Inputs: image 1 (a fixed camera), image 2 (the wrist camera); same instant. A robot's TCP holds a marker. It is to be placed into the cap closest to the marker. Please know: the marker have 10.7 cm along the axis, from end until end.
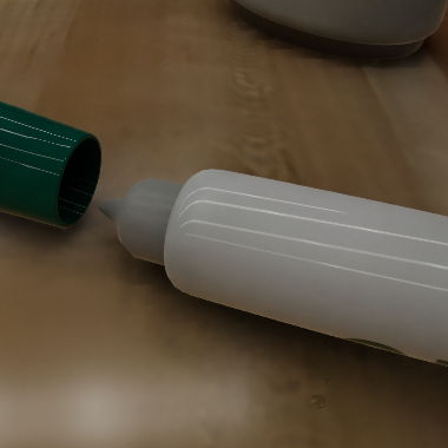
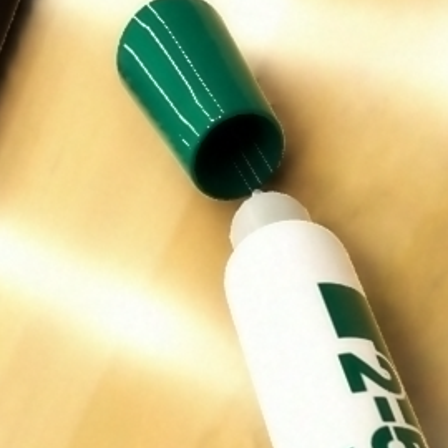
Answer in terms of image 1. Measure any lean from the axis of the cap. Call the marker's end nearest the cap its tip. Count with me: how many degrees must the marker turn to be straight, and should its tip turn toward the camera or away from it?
12 degrees, toward the camera.

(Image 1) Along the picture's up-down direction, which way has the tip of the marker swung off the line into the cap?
Downward

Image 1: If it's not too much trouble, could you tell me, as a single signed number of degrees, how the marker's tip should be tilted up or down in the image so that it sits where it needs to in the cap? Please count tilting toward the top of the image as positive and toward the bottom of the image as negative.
+4°

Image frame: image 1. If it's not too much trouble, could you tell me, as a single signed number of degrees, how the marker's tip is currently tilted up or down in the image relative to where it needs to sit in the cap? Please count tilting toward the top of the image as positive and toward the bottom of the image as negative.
-4°

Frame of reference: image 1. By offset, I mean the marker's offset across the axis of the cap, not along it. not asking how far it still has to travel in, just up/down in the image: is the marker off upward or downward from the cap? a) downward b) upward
a

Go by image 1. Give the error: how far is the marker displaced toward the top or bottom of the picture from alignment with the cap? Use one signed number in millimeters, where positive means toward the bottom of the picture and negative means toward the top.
+2.7 mm

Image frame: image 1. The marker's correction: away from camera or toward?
Toward the camera.

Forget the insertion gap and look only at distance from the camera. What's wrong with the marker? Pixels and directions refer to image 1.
Too far from the camera.

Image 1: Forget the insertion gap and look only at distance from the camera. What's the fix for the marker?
Move it toward the camera.
